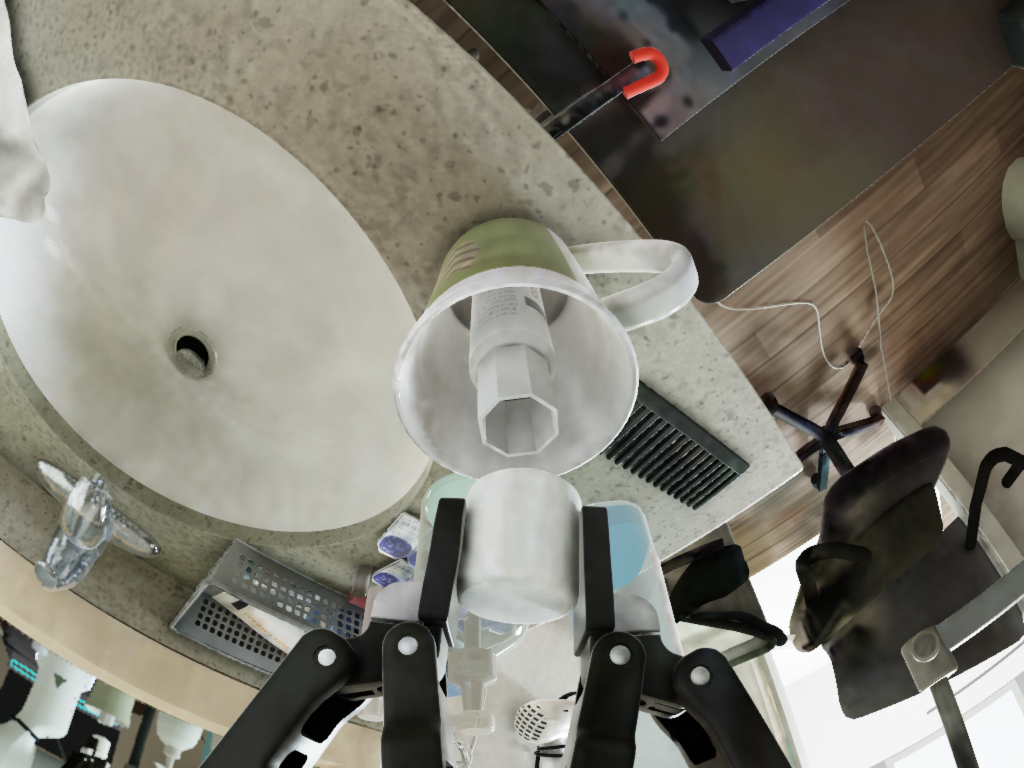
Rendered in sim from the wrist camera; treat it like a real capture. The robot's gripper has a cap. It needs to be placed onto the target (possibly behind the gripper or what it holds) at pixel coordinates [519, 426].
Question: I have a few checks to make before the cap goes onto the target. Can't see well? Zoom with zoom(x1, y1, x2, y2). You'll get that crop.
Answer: zoom(370, 310, 690, 630)
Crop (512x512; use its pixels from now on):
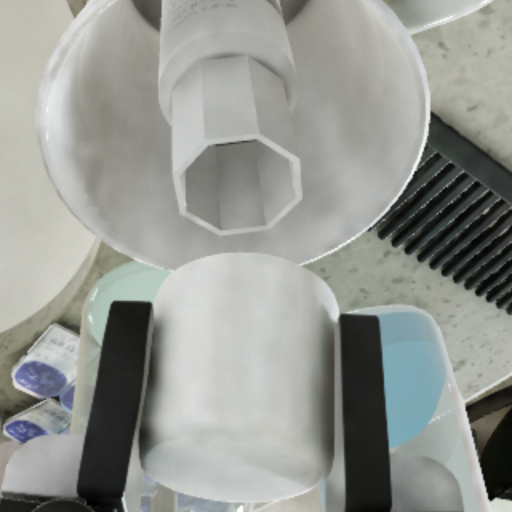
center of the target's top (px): [238, 186]
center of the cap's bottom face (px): [246, 304]
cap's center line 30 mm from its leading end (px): [235, 448]
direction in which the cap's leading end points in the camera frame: [0.08, -0.66, 0.75]
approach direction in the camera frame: [-0.06, -0.57, 0.82]
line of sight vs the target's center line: 39.6°
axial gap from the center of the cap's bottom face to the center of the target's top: 30 mm
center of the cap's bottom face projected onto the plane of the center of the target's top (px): [236, 200]

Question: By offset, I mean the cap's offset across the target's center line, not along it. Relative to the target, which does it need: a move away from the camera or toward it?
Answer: toward

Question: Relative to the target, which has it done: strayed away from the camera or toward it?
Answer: away

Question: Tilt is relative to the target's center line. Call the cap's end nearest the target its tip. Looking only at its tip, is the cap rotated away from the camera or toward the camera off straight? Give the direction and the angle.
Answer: Toward the camera, 6.3°

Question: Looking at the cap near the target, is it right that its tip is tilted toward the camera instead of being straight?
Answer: Yes

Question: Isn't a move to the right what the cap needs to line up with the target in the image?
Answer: Yes

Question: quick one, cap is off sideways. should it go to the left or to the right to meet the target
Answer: to the right
